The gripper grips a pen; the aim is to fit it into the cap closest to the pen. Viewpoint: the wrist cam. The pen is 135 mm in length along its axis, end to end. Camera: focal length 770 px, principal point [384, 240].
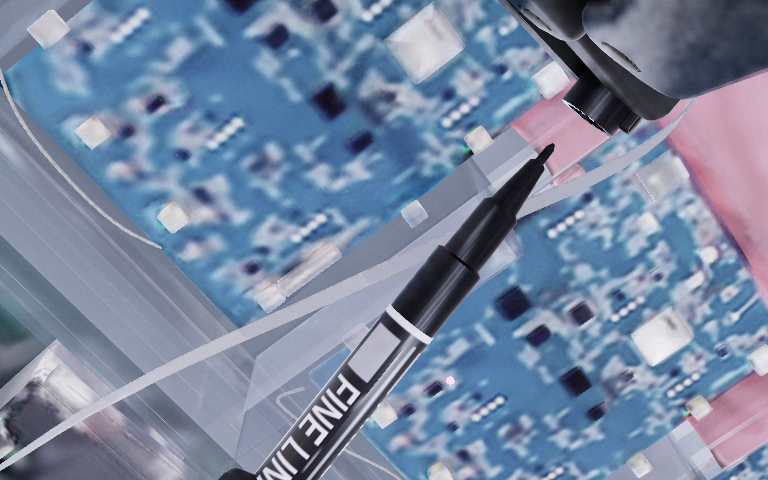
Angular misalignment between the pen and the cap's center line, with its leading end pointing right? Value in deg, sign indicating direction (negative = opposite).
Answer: -1
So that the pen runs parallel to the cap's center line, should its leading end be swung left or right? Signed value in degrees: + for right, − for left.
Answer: 1
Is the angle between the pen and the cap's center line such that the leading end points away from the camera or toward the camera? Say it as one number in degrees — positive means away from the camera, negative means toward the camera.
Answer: 9
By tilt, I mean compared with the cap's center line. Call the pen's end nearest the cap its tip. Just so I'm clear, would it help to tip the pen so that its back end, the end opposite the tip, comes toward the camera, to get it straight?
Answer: No
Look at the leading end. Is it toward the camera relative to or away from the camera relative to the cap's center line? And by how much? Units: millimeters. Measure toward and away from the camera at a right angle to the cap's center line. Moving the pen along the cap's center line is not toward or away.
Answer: 0.2 mm away
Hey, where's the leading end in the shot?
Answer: [553, 144]
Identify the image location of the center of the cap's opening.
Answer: [587, 118]
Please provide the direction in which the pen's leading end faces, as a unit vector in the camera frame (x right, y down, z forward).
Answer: [0.62, -0.78, -0.04]
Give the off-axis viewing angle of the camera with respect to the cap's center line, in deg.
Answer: 85
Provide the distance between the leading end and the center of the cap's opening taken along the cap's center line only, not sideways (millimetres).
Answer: 7.0
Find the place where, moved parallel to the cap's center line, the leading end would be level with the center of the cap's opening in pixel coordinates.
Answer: [579, 112]
